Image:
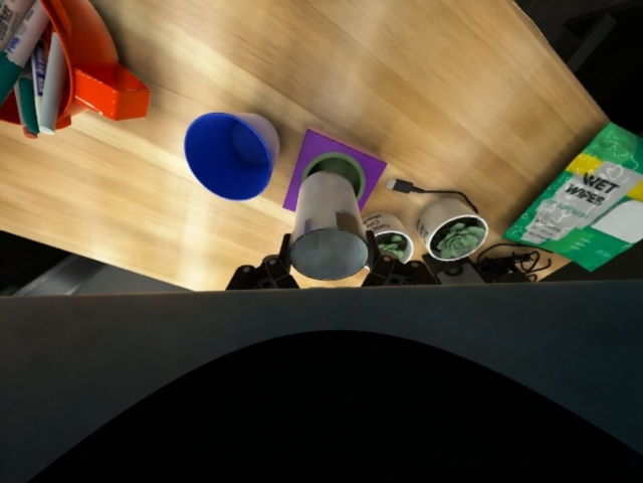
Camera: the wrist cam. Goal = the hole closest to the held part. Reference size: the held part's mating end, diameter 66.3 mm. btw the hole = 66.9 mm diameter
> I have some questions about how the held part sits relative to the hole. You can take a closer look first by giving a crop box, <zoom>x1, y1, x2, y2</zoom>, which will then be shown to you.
<zoom>250, 100, 410, 260</zoom>
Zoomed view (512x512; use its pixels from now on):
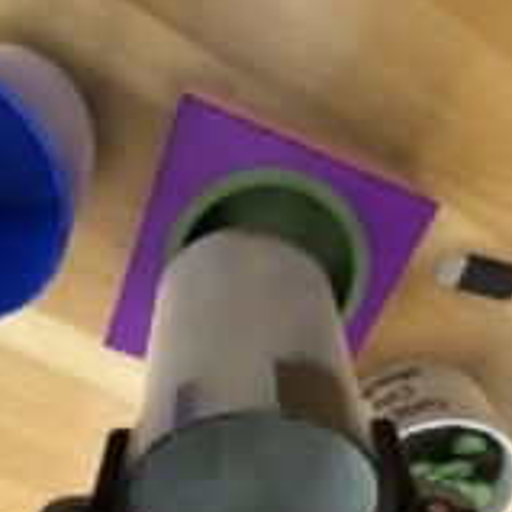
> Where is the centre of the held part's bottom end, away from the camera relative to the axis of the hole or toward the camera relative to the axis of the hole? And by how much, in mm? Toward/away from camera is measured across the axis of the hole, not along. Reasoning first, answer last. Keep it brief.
Leading end at (244, 304), hole at (265, 276)
Gap along the axis ≈ 10.6 mm
Pushed straight in, it lands at (243, 293)
Its miss has a component of 14.4 px away from the camera
Scale that way ≈ 2.49 px/mm
Offset = 14.4 / 2.49 = 5.8 mm
Answer: 5.8 mm away
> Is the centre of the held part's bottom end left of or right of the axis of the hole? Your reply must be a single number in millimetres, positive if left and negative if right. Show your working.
Leading end at (244, 304), hole at (265, 276)
Gap along the axis ≈ 10.6 mm
Pushed straight in, it lands at (243, 293)
Its miss has a component of 23.8 px left
Scale that way ≈ 2.6 px/mm
Offset = 23.8 / 2.6 = 9.2 mm
Answer: +9.2
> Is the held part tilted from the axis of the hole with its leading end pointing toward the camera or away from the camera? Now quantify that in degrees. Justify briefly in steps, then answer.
Leading end at (244, 304)
50 mm back along its center line: (247, 391)
If it were straight, that would be at (247, 368)
The difference has a component of 23.1 px away from the camera
At about 2.75 px/mm, that's 23.1 / 2.75 = 8.4 mm
Its back end leans asin(8.4 / 50) = 10° that way, so its leading end points toward the camera
Answer: 10° toward
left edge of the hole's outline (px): (179, 285)
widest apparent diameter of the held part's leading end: 168 px
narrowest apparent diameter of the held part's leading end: 144 px
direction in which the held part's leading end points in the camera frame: [-0.01, -0.72, 0.70]
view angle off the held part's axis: 33°
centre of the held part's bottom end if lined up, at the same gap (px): (267, 287)
